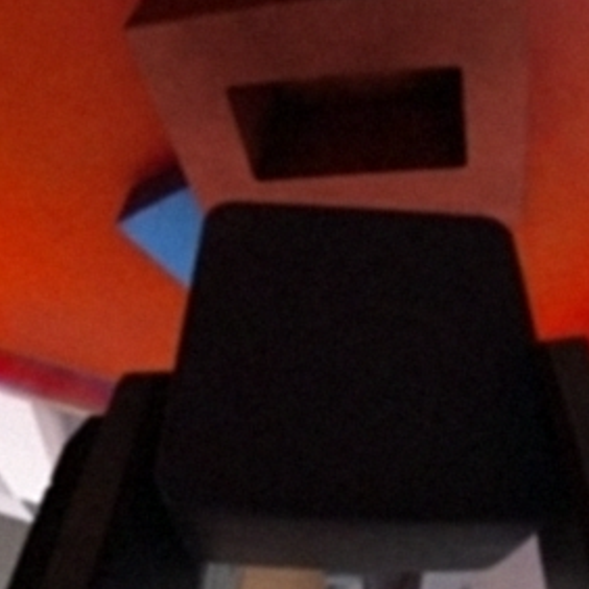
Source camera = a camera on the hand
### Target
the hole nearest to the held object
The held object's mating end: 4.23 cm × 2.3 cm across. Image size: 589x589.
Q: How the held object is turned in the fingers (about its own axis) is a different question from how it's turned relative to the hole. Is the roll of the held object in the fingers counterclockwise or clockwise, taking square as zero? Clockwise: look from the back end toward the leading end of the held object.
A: Clockwise

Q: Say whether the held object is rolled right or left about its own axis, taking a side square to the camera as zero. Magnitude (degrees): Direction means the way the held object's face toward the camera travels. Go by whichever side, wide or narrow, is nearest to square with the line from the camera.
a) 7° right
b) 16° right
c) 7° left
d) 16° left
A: a

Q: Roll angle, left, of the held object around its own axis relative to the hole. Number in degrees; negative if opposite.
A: -15

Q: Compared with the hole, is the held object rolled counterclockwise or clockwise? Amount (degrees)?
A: 15° clockwise

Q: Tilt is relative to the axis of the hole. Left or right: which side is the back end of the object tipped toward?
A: Right

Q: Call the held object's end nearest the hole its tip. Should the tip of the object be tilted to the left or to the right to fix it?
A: The tip should be tilted to the right.

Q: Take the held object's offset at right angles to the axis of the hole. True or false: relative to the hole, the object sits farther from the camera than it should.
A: False

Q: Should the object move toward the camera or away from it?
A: away

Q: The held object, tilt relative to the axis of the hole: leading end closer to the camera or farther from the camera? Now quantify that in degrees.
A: 1° farther

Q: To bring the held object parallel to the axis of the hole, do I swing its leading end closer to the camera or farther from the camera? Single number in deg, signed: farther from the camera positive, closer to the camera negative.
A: -1
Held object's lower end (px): (353, 258)
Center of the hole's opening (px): (349, 127)
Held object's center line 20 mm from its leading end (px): (355, 376)
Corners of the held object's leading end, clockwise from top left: (211, 194), (505, 212), (467, 310), (220, 297)
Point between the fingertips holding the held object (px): (358, 439)
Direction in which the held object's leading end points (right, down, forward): [0.01, -0.74, 0.68]
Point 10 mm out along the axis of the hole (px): (345, 162)
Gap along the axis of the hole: 34 mm
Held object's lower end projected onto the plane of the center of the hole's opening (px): (365, 119)
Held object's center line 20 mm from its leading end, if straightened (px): (341, 376)
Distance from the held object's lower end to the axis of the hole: 4 mm
